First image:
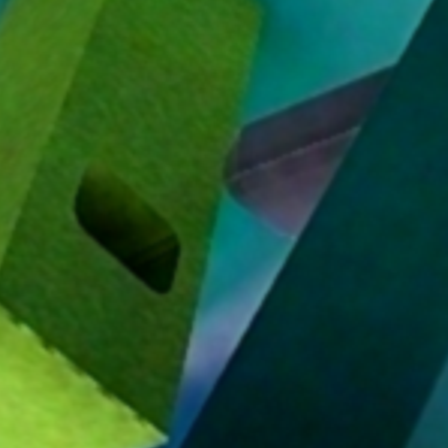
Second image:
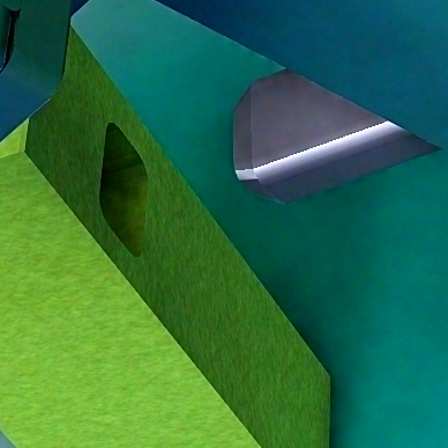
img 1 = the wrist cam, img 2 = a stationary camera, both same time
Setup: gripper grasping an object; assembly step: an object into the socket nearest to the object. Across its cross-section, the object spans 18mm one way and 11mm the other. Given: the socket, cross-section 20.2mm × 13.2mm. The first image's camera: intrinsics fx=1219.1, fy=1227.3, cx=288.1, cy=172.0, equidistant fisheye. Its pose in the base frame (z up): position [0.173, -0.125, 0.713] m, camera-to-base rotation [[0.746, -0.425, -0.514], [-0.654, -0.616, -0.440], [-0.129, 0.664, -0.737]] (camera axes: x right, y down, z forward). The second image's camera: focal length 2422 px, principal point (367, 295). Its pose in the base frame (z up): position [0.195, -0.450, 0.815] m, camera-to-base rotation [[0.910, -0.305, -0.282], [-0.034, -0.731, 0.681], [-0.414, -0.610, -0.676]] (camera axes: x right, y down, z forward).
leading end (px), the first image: (257, 191)
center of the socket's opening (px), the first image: (129, 227)
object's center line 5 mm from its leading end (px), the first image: (288, 180)
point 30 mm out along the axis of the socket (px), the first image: (294, 141)
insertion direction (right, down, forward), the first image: [-0.78, 0.39, 0.49]
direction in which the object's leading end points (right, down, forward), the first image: [-0.79, 0.29, 0.53]
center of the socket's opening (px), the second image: (124, 189)
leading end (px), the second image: (247, 150)
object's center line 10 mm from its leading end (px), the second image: (306, 129)
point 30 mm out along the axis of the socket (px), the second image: (304, 131)
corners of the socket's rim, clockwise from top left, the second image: (107, 112), (149, 168), (140, 266), (97, 211)
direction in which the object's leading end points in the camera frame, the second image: [-0.87, 0.28, 0.41]
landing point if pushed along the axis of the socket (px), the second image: (115, 192)
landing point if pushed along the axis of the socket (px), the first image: (138, 251)

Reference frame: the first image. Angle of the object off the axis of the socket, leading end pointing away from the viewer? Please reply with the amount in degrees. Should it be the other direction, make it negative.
3

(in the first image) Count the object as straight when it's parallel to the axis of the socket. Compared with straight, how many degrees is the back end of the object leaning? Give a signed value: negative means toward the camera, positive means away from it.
-3°

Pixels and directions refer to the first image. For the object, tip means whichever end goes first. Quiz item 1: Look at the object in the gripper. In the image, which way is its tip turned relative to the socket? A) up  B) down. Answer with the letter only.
A

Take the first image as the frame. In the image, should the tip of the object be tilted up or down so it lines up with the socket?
down

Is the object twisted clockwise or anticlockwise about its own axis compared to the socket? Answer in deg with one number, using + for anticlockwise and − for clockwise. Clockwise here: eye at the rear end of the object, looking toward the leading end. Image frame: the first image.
10

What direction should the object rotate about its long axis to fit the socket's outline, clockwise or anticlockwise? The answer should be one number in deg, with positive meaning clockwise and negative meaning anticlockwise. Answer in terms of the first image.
10
